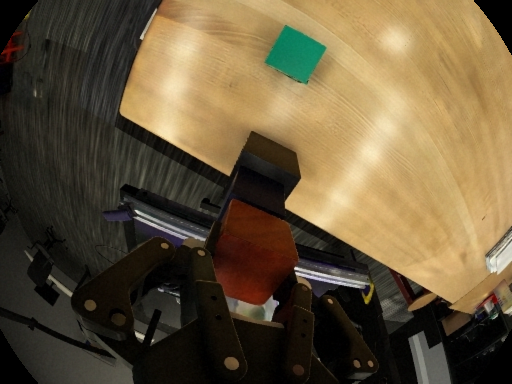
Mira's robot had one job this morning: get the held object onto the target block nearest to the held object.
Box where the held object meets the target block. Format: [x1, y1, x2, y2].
[170, 170, 330, 330]
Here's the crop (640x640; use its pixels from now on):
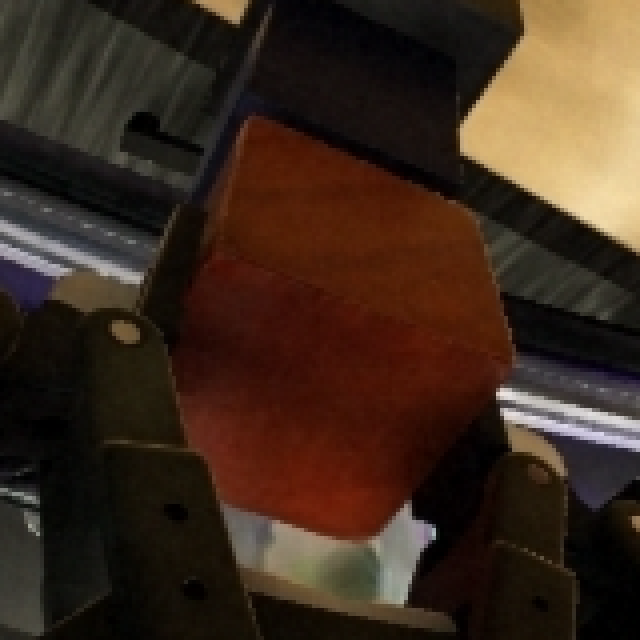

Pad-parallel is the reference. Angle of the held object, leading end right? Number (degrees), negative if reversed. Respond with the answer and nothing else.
0

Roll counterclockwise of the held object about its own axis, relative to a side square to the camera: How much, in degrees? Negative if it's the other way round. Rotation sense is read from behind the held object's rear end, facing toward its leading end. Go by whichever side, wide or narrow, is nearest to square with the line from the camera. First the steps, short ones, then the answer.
Across its leading end, its midline runs from (200, 211) to (416, 300)
Square to the camera, that would run from (192, 250) to (430, 263)
So it's rolled about 23° clockwise
Answer: -23

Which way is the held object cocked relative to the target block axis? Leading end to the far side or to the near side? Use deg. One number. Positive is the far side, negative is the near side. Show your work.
Leading end at (311, 258)
30 mm back along its center line: (306, 348)
If it were straight, that would be at (290, 373)
The difference has a component of 23.8 px to the near side
At about 3.23 px/mm, that's 23.8 / 3.23 = 7.4 mm
Its rear end leans asin(7.4 / 30) = 14° that way, so its leading end points to the far side
Answer: +14

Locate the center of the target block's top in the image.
(305, 218)

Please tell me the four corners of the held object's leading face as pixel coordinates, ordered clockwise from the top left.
(250, 107), (475, 207), (362, 380), (158, 300)

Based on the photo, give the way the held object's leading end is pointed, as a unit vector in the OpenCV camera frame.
[-0.01, -0.34, 0.94]

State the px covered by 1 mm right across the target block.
4.6

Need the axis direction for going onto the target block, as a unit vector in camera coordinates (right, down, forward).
[0.10, -0.55, 0.83]

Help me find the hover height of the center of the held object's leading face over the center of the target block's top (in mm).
10.6

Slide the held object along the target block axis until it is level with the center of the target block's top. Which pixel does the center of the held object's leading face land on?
(317, 223)

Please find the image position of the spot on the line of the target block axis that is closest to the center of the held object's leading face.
(298, 253)

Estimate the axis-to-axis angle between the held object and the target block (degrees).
15
